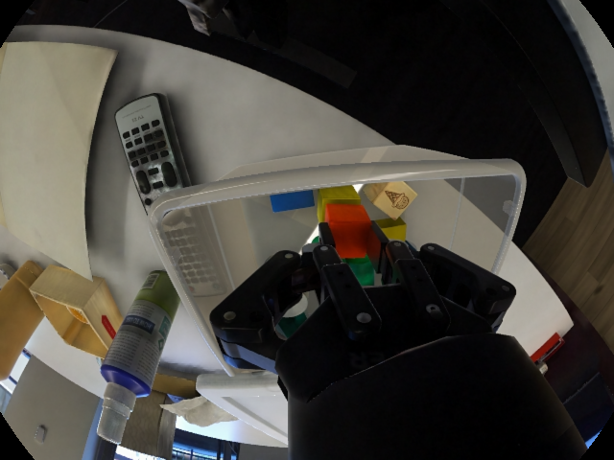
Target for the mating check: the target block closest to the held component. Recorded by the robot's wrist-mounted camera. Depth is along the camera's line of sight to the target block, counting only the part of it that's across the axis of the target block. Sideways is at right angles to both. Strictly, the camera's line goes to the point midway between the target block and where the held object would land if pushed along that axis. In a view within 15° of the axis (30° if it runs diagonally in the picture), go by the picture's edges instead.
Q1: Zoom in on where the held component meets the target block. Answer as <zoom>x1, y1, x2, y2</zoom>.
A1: <zoom>310, 180, 410, 280</zoom>
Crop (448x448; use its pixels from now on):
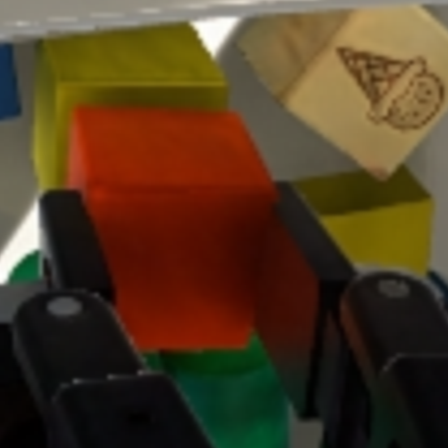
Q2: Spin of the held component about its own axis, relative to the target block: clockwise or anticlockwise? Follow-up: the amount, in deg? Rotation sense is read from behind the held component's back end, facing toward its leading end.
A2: 2° clockwise
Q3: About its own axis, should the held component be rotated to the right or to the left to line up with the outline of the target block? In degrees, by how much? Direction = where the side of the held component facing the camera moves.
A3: 2° left
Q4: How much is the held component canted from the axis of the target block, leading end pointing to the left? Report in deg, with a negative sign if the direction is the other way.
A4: -1
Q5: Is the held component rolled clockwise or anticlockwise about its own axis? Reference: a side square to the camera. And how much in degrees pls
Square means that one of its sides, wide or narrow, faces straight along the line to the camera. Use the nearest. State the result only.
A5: 24° clockwise
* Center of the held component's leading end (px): (147, 184)
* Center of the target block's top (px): (140, 162)
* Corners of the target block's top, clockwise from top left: (56, 84), (233, 82), (215, 232), (50, 238)
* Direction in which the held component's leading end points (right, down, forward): [-0.06, -0.52, 0.85]
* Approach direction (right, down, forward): [-0.07, -0.51, 0.86]
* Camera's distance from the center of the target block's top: 19.3 cm
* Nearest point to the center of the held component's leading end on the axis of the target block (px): (145, 173)
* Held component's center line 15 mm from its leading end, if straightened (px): (165, 228)
